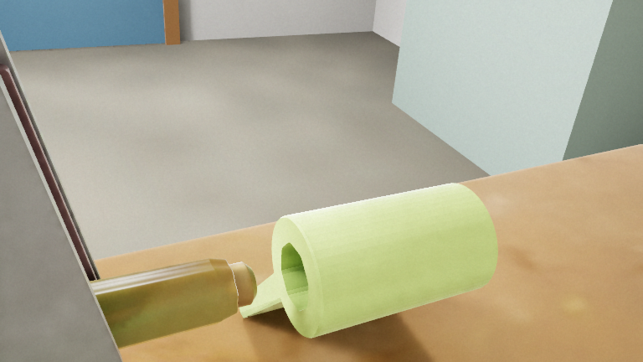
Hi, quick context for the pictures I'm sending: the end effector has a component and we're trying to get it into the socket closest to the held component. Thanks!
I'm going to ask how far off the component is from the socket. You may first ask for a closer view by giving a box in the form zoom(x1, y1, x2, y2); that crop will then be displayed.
zoom(50, 82, 330, 362)
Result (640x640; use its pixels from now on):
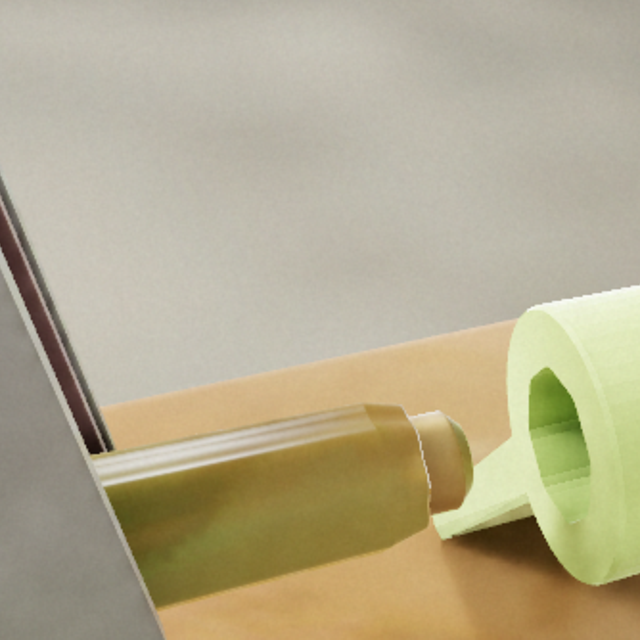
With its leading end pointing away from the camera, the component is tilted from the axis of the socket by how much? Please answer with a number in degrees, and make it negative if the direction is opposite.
+1
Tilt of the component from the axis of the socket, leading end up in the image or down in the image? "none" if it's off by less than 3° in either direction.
none
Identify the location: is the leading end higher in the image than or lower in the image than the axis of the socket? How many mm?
Higher, 1 mm
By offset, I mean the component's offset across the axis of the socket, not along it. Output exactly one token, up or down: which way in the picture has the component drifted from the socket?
up
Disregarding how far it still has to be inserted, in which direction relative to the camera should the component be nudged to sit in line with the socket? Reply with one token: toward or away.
away
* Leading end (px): (461, 456)
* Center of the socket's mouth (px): (558, 445)
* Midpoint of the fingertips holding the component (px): (24, 586)
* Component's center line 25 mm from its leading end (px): (208, 514)
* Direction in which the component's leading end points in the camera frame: [0.89, -0.14, 0.43]
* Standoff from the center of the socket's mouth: 11 mm
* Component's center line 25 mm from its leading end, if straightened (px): (208, 517)
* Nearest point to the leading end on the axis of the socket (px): (460, 469)
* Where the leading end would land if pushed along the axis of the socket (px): (558, 433)
